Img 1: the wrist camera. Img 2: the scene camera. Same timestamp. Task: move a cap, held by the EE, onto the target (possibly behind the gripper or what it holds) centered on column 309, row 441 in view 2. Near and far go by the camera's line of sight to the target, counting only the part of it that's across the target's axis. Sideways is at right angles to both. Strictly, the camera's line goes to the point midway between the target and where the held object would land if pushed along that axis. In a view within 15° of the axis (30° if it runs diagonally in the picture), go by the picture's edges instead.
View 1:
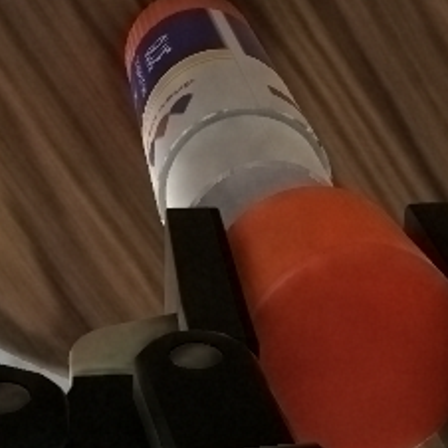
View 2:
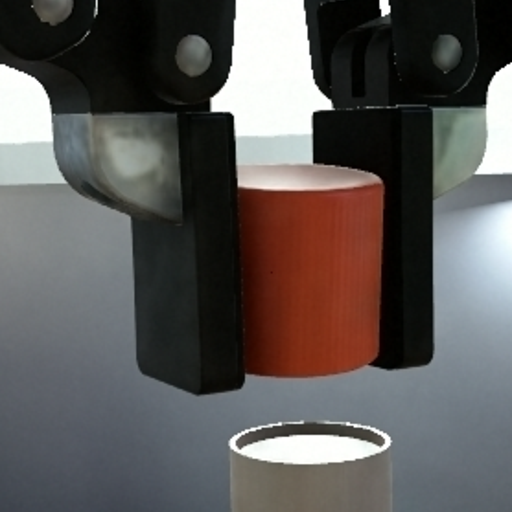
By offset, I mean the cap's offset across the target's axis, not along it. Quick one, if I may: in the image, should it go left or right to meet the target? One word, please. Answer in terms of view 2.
right
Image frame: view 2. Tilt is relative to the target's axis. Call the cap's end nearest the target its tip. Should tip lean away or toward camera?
toward
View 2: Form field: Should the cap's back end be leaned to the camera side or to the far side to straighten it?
The back end should be leaned 6° to the far side.
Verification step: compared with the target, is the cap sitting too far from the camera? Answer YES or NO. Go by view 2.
NO
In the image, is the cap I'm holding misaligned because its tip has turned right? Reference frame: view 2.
No
